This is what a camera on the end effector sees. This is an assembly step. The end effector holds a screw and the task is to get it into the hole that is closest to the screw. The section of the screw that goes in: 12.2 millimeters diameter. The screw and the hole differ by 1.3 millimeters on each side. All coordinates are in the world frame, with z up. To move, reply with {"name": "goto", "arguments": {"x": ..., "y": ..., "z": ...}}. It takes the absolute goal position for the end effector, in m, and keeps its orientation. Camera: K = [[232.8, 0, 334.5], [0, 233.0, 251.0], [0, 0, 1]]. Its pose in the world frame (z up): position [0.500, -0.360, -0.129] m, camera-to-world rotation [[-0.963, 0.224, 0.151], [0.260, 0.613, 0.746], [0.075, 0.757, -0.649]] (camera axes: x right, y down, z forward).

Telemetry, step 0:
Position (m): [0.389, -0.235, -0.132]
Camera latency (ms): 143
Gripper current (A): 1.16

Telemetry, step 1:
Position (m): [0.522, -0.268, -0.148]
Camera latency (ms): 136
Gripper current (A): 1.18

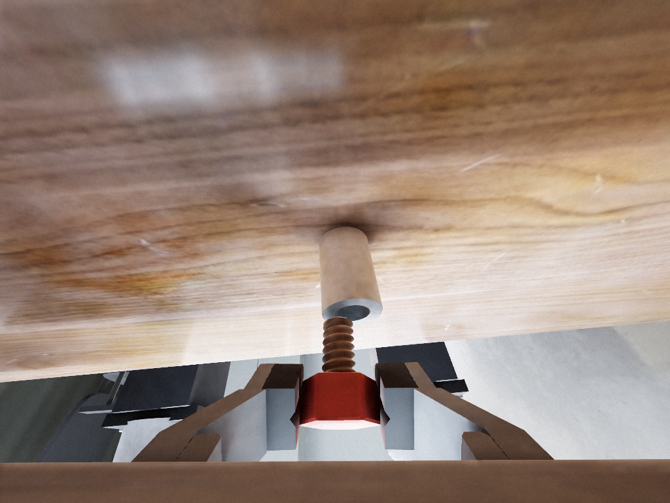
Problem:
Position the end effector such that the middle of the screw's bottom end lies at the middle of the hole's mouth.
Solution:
{"name": "goto", "arguments": {"x": 0.516, "y": -0.267, "z": -0.151}}
